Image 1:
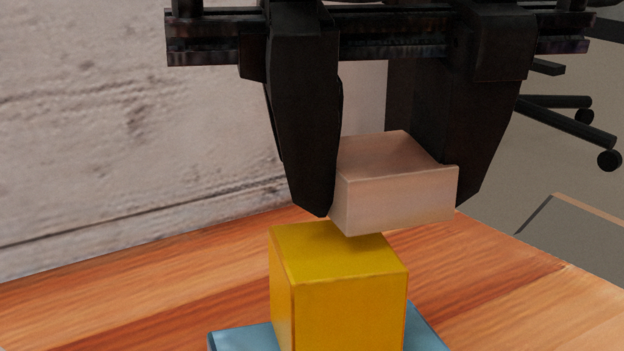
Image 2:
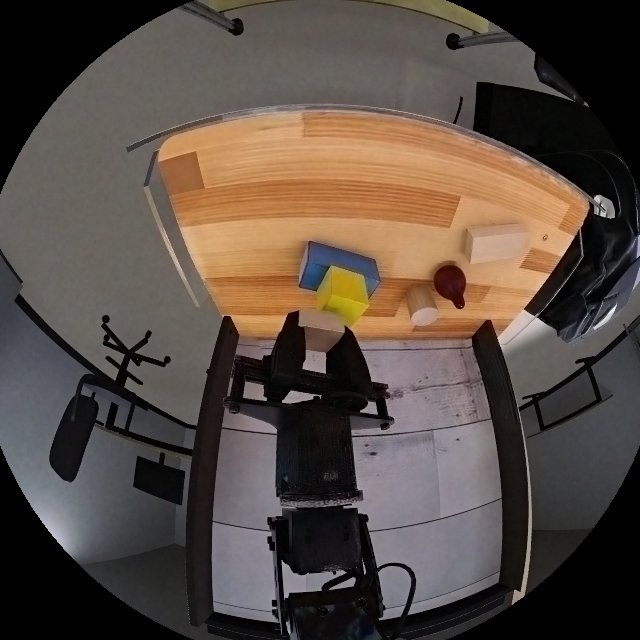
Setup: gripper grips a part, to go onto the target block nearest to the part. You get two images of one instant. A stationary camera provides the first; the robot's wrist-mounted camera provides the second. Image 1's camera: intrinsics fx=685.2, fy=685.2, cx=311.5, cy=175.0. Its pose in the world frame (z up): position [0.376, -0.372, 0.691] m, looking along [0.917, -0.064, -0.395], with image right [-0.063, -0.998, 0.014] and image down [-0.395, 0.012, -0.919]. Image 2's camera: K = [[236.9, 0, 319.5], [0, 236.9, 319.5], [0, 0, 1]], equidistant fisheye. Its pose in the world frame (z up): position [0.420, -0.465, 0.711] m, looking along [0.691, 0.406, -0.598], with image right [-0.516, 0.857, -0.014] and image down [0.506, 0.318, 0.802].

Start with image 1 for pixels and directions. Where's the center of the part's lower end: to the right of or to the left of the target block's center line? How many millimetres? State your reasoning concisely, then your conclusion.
Leading end at [375, 205], target block at [334, 246]
Gap along the axis ≈ 4.5 mm
Pushed straight on, it lands at [374, 220]
Its miss has a component of 39.0 px to the right
Scale that way ≈ 3.95 px/mm
Offset = 39.0 / 3.95 = 9.9 mm
=> 9.9 mm right

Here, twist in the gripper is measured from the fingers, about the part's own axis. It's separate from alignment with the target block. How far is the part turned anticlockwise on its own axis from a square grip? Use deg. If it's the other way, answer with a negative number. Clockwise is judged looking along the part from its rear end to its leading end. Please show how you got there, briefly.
Across its leading end, its midline runs from [323, 213] to [425, 197]
Square in the fingers, that would run from [320, 209] to [429, 201]
So it's rolled about 9° anticlockwise
=> 9

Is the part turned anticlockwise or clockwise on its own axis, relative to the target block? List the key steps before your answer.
Across its leading end, its midline runs from [323, 213] to [425, 197]
Matched to the target block, that would run from [321, 210] to [428, 200]
So it's rolled about 7° anticlockwise
=> Anticlockwise

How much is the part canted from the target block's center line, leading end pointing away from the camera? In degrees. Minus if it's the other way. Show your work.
If it were straight, the part would be seen about 64° from end-on
It's seen about 66° from end-on
Its rear end leans 66 - 64 = 2° further from the camera, so its leading end points nearer to the camera
=> -2

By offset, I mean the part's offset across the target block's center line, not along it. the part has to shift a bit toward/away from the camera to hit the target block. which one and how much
toward, 14.8 mm

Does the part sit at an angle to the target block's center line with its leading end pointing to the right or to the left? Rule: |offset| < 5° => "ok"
ok

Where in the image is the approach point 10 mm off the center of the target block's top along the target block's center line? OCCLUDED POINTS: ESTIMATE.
[335, 209]

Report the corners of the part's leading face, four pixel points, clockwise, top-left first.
[303, 191], [399, 177], [454, 220], [345, 238]

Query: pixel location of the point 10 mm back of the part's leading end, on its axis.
[377, 169]

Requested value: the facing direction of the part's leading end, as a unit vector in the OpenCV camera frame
[-0.01, 0.93, 0.38]

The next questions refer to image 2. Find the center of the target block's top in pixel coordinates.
[341, 313]

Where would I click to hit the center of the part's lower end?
[317, 322]

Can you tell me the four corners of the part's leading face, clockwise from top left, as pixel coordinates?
[300, 306], [344, 313], [331, 336], [293, 330]

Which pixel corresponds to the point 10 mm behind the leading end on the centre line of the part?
[316, 334]

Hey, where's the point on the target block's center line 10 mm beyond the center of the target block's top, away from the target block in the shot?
[342, 325]

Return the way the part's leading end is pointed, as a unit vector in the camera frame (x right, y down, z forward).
[0.02, -0.81, 0.58]

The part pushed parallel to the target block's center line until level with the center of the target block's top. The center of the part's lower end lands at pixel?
[317, 317]

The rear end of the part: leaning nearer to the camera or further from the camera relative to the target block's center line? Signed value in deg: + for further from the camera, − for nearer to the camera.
1

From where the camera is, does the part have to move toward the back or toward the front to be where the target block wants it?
front

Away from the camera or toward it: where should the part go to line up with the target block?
Toward it

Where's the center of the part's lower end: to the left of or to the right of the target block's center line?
Left
